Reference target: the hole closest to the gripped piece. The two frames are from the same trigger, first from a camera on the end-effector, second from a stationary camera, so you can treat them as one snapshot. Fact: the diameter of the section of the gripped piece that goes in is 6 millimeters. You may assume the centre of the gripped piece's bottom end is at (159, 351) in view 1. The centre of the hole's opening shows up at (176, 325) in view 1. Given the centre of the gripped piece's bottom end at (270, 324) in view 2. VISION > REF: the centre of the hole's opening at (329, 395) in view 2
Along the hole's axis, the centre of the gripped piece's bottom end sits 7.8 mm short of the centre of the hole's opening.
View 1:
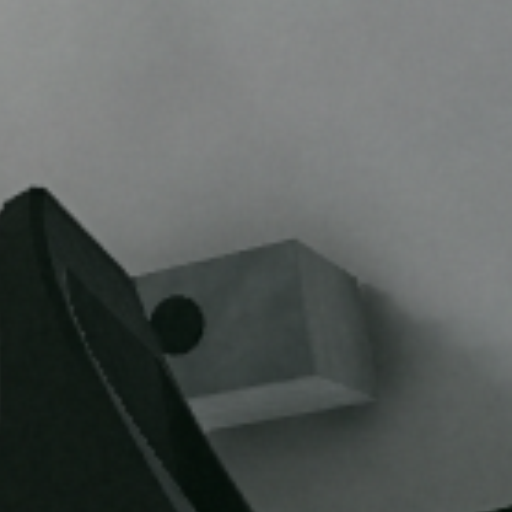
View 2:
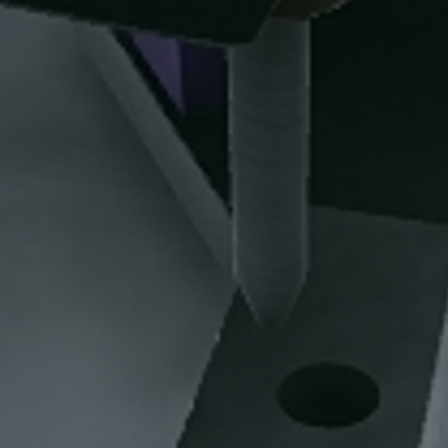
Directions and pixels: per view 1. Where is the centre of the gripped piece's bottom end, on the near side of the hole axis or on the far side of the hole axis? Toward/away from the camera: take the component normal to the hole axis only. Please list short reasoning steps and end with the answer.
View 1: leading end at (159, 351), hole at (176, 325)
View 2: leading end at (270, 324), hole at (329, 395)
Let g be the gap along the axis, d the offset away from view 1's camera, and s the offset downward in view 1
s ≈ 4.5 mm
In view 1 it looks 1.0 mm out along the axis: 0.43 g + 0.9 d - 0.02 s = 1.0
In view 2 it looks 6.4 mm out along the axis: 0.74 g + 0.53 d + 0.42 s = 6.4
Solving: g = 7.9 mm, d = -2.6 mm
Answer: near side
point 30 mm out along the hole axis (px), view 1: (86, 291)
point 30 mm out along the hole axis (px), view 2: (330, 128)
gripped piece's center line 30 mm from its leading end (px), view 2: (268, 33)
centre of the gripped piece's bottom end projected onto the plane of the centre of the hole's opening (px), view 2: (272, 388)
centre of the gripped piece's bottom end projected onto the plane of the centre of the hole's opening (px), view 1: (180, 358)
